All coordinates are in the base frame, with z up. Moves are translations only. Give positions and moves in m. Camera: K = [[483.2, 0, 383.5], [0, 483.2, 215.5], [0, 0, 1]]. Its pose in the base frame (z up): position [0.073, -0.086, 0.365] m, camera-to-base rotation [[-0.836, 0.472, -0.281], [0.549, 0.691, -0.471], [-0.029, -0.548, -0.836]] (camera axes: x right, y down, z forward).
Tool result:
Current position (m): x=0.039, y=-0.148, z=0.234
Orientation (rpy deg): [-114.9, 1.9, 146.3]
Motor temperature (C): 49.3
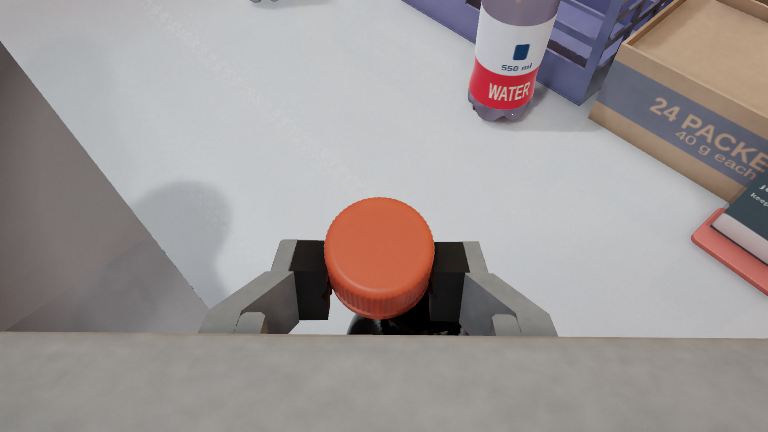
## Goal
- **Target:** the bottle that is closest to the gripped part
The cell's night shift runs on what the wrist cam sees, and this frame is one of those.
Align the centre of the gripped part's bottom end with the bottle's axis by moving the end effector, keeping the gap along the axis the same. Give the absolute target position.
x=0.031, y=-0.136, z=0.234
